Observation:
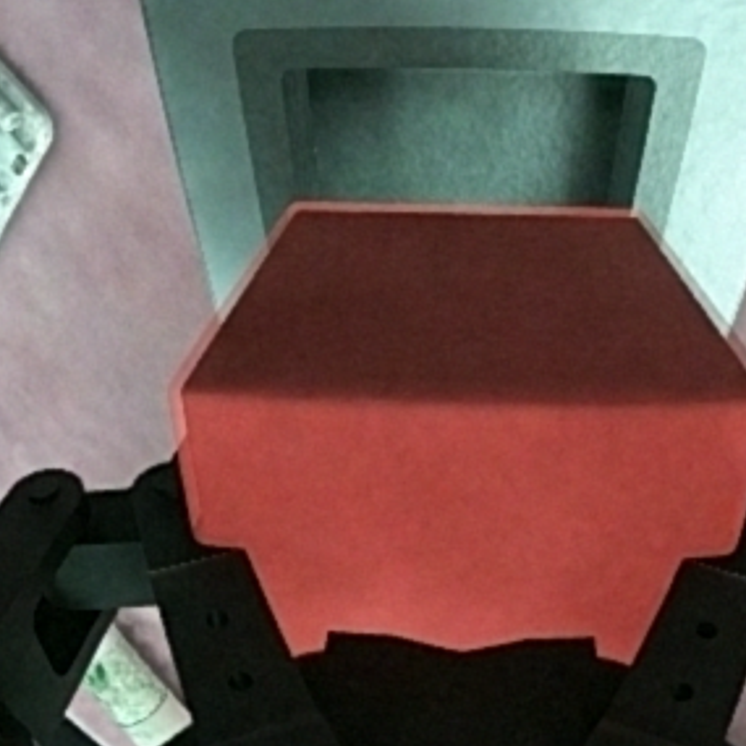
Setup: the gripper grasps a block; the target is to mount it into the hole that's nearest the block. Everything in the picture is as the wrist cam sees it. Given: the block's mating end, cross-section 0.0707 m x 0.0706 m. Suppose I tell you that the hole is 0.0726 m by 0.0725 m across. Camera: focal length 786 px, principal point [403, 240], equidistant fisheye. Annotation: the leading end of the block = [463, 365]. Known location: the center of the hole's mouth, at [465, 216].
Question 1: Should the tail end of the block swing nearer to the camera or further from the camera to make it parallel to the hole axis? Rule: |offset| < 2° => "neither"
Further
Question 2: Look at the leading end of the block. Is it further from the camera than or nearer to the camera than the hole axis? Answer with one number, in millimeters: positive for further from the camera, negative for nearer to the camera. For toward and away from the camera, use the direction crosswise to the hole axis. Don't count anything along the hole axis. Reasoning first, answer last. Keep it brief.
Leading end at [463, 365], hole at [465, 216]
Gap along the axis ≈ 25.7 mm
Pushed straight in, it lands at [464, 278]
Its miss has a component of 61.9 px further from the camera
Scale that way ≈ 3.31 px/mm
Offset = 61.9 / 3.31 = 18.7 mm
Answer: 18.7
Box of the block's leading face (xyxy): [288, 199, 646, 498]
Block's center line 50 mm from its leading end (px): [461, 518]
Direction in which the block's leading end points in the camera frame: [0.07, -0.33, 0.94]
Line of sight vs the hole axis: 40°
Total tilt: 22°
